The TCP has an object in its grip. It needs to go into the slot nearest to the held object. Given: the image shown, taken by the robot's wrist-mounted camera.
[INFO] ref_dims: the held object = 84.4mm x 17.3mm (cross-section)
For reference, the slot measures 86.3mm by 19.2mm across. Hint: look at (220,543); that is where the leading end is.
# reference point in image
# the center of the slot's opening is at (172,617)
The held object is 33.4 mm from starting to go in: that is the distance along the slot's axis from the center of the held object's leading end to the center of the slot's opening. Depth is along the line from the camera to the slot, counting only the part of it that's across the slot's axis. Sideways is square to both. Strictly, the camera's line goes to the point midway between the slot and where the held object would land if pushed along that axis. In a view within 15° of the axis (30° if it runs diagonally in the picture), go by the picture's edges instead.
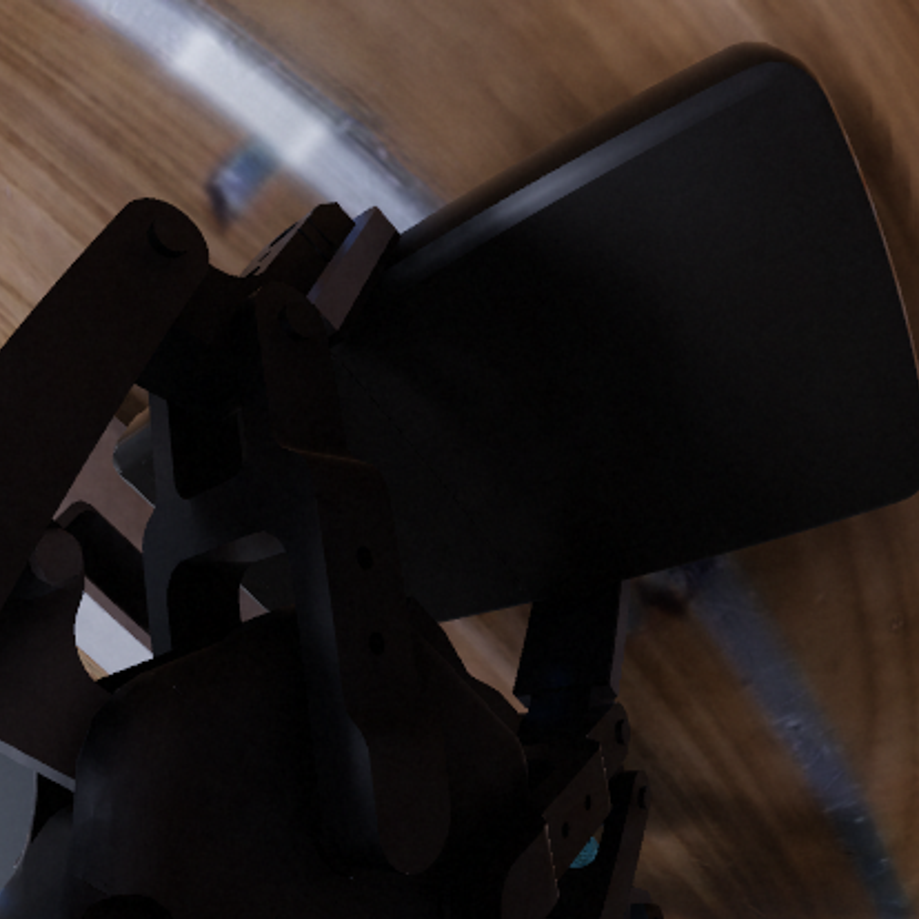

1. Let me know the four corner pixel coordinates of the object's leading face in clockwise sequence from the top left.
(135,432), (315,605), (298,644), (107,469)
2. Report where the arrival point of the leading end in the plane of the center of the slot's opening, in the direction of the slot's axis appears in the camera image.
(164,587)
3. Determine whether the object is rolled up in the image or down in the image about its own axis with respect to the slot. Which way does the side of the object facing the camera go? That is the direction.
Down
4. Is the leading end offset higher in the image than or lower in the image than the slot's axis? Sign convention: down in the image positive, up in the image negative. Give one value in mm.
-9.2
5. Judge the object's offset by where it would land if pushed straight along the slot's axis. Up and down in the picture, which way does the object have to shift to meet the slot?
Down
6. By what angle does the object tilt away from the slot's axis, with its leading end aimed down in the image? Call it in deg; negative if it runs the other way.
-11
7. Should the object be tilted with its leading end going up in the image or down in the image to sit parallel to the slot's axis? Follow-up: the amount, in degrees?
Down, 11°
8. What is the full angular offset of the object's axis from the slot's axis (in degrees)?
11°
